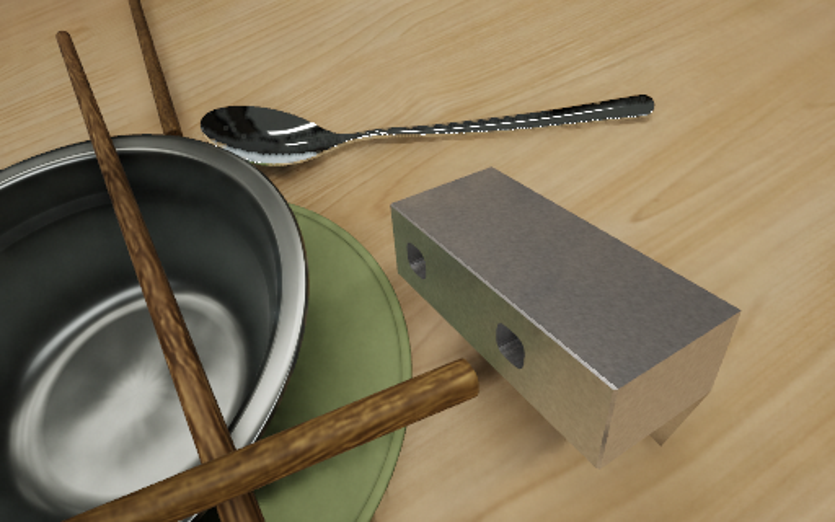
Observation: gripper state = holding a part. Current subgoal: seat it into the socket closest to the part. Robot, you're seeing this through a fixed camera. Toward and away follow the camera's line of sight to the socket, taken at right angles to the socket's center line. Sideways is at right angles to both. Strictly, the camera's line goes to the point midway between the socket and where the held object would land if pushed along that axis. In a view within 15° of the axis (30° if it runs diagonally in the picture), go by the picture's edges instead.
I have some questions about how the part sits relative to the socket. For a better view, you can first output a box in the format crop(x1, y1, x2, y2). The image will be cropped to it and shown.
crop(330, 260, 570, 500)
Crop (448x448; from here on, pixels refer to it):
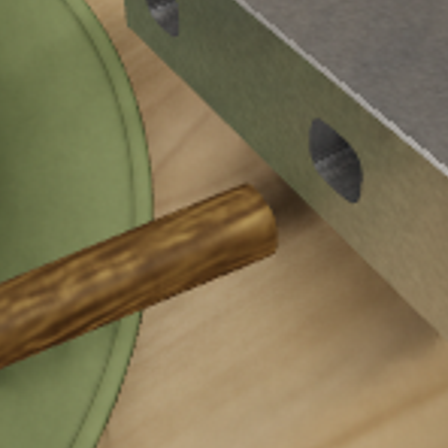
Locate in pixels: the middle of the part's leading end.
[264, 216]
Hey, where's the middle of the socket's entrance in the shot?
[334, 161]
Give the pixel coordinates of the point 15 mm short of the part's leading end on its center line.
[138, 268]
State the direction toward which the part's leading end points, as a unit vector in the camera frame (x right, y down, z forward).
[0.91, -0.30, 0.30]
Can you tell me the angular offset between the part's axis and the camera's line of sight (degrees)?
71.4
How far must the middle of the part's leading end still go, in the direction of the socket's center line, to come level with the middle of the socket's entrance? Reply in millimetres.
11.8 mm
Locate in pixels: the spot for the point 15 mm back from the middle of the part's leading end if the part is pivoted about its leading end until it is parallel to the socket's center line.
[146, 280]
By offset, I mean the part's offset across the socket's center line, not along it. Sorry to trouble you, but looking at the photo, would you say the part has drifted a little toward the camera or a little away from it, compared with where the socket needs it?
toward
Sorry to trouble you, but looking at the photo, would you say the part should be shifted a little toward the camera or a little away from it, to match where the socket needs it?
away
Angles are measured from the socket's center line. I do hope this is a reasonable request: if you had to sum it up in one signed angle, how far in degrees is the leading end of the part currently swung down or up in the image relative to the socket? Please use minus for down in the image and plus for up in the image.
-5.6°
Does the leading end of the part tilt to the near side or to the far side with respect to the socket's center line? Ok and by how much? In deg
4.2° to the near side
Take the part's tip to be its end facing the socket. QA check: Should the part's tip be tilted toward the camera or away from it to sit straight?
The tip should be tilted 4.2° away from the camera.
